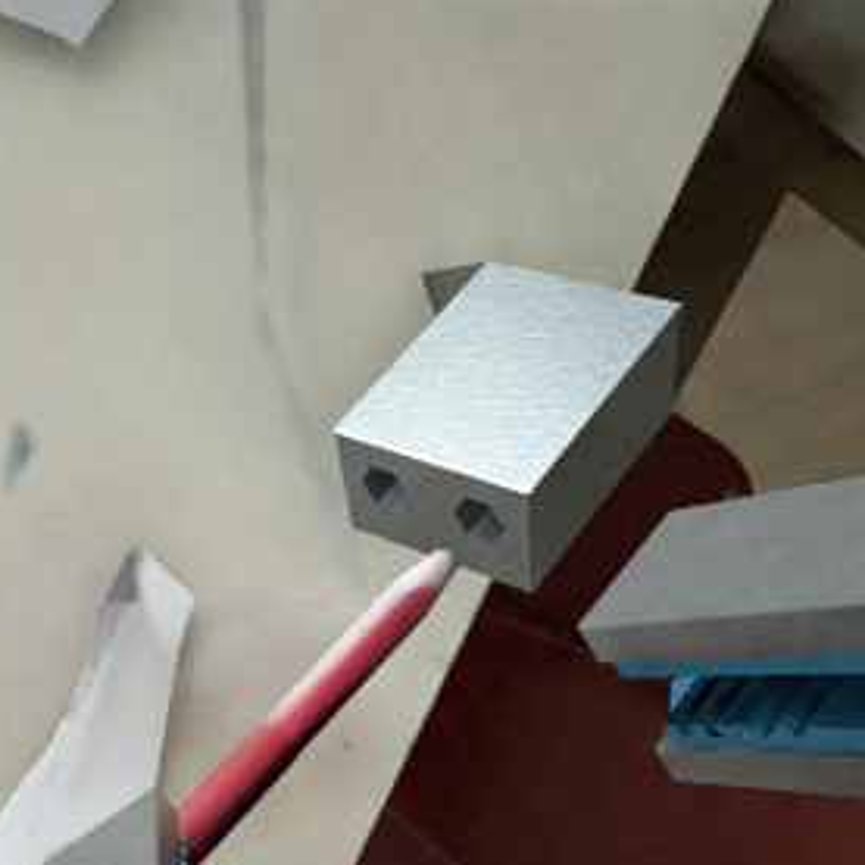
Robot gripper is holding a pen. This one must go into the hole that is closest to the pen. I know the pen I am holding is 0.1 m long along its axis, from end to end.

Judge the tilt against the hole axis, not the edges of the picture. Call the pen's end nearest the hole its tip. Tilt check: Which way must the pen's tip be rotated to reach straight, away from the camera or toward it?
The tip must be rotated 2° away from the camera.
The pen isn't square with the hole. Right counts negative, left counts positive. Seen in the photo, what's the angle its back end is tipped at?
3°
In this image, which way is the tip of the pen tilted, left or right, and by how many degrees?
Right, 3 degrees
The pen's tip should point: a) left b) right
a
